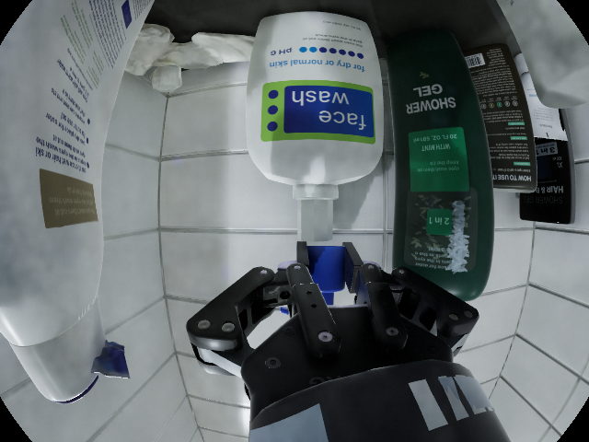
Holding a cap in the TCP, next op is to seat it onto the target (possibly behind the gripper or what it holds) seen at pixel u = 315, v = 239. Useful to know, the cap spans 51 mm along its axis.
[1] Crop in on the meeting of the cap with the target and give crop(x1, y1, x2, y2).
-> crop(260, 220, 360, 320)
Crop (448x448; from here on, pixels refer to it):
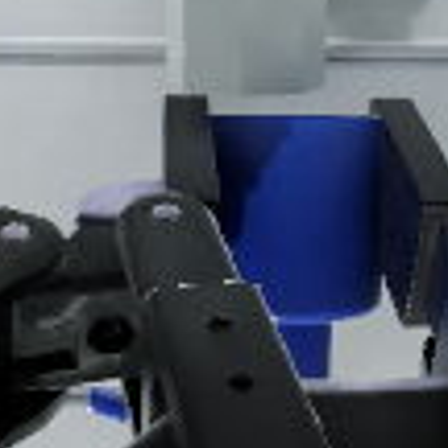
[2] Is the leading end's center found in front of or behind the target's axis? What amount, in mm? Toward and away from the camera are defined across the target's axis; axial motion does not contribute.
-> Unclear from this view: somewhere between 4.0 mm in front and 18.0 mm behind. A closer look or another angle would help.
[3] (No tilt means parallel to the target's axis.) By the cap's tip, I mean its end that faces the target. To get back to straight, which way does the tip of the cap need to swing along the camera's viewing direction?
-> Toward the camera
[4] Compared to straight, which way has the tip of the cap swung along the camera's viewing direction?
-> Away from the camera
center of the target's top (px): (246, 86)
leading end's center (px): (292, 116)
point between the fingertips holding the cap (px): (282, 151)
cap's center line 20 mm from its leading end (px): (290, 240)
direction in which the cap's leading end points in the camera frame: [0.02, -0.99, 0.12]
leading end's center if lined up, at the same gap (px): (245, 115)
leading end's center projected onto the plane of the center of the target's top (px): (292, 87)
